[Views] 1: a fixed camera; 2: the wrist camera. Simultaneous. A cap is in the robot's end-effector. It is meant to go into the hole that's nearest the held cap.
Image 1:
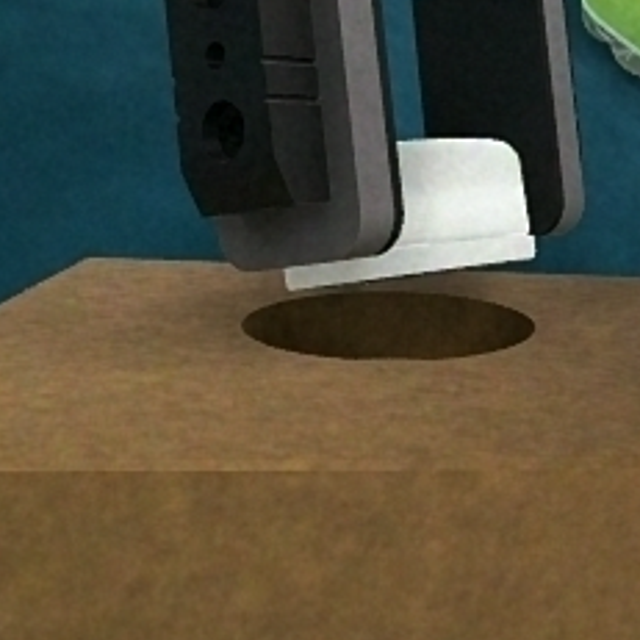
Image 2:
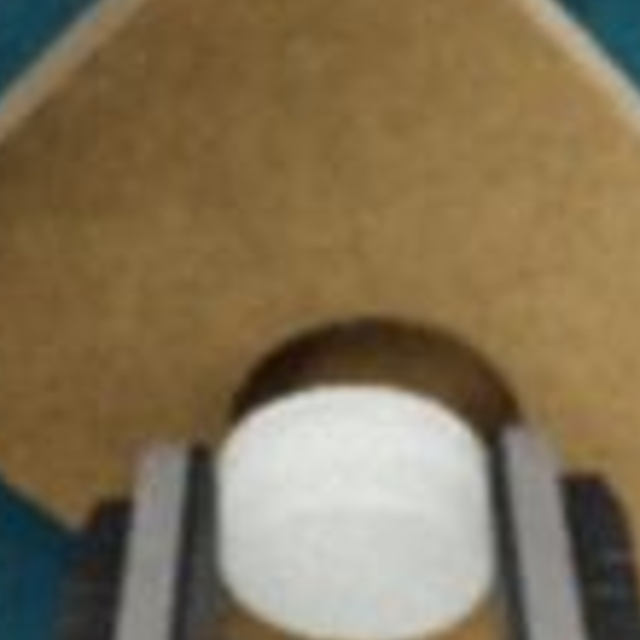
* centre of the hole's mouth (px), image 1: (393, 321)
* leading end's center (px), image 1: (415, 278)
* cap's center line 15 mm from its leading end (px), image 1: (401, 162)
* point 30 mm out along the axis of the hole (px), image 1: (408, 85)
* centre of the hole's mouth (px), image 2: (374, 446)
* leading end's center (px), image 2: (352, 468)
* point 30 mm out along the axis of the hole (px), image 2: (383, 619)
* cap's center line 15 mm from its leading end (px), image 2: (354, 577)
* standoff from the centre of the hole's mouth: 5 mm
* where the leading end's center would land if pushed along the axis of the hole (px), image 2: (351, 441)
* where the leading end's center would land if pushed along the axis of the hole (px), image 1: (413, 319)

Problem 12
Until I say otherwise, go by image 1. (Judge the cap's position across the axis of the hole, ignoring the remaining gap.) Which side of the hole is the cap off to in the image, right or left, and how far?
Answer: Right, 2 mm

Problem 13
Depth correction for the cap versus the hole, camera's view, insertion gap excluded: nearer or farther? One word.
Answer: nearer

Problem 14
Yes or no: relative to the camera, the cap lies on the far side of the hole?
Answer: Yes

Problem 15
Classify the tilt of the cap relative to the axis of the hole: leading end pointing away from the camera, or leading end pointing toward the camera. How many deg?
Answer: toward, 11°

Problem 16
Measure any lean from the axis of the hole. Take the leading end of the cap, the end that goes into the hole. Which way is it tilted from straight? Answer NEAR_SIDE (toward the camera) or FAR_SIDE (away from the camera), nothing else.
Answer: NEAR_SIDE

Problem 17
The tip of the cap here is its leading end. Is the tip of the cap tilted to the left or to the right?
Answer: The tip is tilted to the right.

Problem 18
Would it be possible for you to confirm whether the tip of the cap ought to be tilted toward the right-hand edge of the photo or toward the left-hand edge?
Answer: It ought to be tilted toward the left-hand edge.

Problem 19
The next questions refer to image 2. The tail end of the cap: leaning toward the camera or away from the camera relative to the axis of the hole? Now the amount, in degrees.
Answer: away, 15°

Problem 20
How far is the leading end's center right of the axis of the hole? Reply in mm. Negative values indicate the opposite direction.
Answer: -3

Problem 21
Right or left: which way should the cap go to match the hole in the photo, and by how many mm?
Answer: Right, 3 mm
